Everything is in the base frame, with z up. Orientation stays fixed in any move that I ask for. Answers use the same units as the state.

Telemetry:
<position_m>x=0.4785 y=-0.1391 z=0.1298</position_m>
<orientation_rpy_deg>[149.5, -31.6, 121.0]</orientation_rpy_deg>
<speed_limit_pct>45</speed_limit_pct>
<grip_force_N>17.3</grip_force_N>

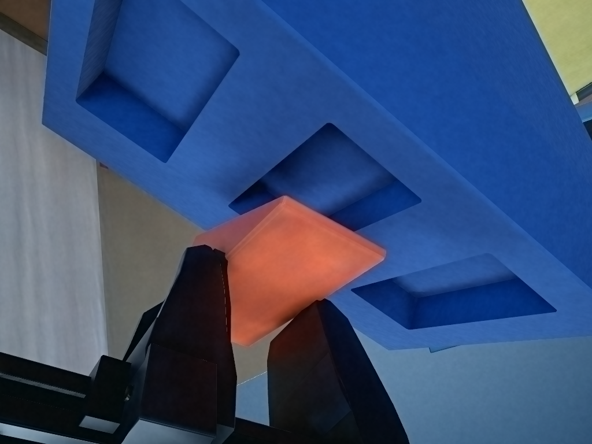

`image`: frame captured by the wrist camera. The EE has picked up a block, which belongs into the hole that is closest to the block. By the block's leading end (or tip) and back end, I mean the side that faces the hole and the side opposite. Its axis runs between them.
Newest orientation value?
[149.5, -31.6, 121.0]
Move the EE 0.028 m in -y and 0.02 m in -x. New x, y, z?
x=0.4585 y=-0.1671 z=0.1298
